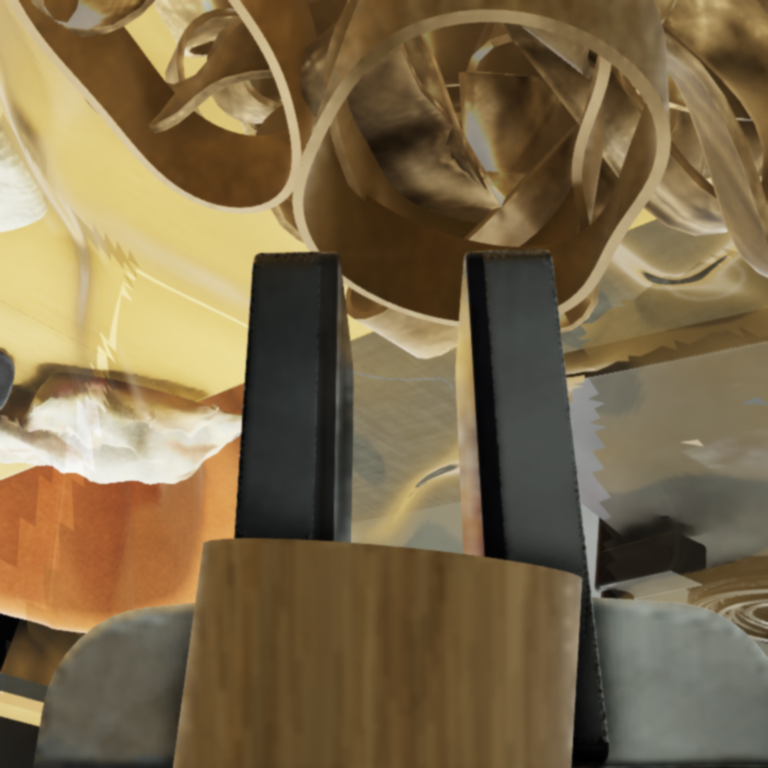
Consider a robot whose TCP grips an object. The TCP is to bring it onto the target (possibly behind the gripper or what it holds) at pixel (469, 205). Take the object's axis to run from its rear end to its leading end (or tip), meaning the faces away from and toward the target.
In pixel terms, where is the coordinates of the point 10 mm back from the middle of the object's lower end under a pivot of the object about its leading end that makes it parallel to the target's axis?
[383, 724]
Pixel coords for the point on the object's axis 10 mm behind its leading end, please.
[405, 727]
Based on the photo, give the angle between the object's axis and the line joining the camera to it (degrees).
87
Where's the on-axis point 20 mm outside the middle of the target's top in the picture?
[440, 380]
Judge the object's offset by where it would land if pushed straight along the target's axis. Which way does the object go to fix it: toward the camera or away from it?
Away from the camera, 8.3 mm.
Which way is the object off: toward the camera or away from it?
Toward the camera, 8.3 mm.
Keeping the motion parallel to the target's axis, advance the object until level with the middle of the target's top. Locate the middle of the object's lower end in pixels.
[481, 145]
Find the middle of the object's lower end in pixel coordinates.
[408, 573]
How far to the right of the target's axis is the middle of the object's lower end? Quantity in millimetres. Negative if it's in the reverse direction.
0.1
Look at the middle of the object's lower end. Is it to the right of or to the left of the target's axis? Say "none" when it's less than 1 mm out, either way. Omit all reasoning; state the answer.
none
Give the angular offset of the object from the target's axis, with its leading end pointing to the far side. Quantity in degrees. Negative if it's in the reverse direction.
-14
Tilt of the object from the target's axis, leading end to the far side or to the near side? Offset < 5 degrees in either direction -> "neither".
near side
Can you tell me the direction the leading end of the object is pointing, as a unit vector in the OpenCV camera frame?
[0.03, -0.97, 0.26]
